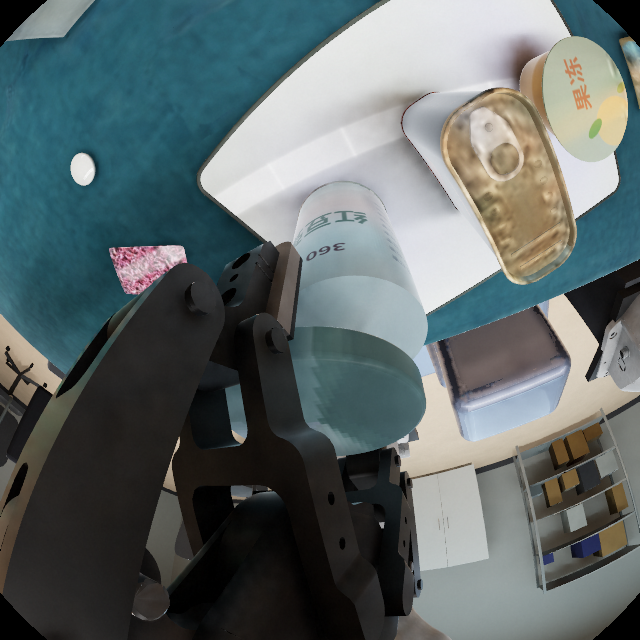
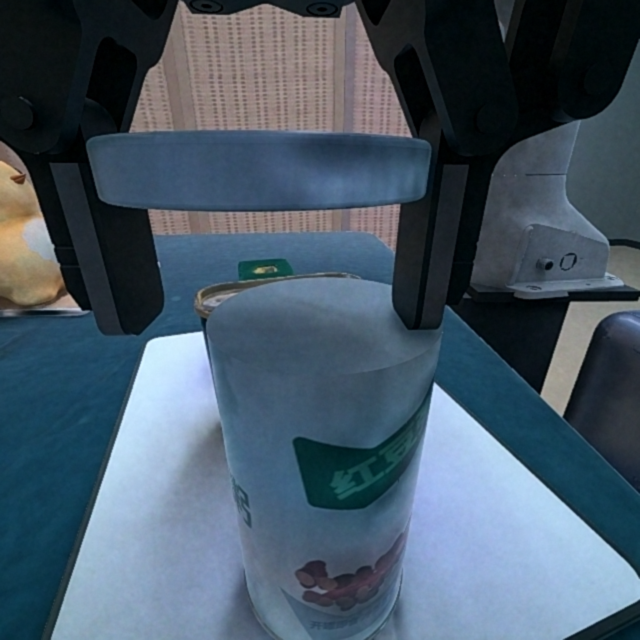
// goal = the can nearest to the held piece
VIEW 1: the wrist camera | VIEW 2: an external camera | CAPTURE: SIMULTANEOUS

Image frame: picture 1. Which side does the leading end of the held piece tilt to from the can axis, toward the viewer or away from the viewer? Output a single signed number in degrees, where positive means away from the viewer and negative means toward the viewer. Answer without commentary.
-1
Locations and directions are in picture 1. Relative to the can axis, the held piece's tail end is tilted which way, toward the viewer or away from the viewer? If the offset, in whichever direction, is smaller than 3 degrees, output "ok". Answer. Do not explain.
ok
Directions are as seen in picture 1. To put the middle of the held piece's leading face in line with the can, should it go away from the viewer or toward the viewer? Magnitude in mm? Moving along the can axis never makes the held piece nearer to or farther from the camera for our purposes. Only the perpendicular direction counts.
7.6 mm away
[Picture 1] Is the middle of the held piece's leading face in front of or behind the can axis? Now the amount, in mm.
7.6 mm in front
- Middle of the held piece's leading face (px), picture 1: (319, 396)
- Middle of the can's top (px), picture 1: (351, 339)
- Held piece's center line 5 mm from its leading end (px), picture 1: (319, 409)
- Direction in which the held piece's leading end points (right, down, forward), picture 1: [0.03, -0.69, 0.72]
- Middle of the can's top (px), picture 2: (324, 311)
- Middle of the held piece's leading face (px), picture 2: (271, 193)
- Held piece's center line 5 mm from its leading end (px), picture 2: (270, 169)
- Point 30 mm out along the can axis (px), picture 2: (323, 200)
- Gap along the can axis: 32.2 mm
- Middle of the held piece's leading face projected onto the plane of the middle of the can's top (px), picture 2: (280, 323)
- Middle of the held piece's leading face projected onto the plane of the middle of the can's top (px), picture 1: (322, 327)
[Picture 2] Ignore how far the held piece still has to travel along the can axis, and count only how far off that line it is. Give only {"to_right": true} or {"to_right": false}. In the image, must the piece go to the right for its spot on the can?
{"to_right": true}
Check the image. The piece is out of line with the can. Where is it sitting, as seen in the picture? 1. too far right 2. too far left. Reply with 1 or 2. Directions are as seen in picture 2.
2
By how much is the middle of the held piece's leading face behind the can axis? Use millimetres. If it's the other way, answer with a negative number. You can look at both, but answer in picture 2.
-7.3
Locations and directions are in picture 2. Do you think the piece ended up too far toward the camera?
Yes
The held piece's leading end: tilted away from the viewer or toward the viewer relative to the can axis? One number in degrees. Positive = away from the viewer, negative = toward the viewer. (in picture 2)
0
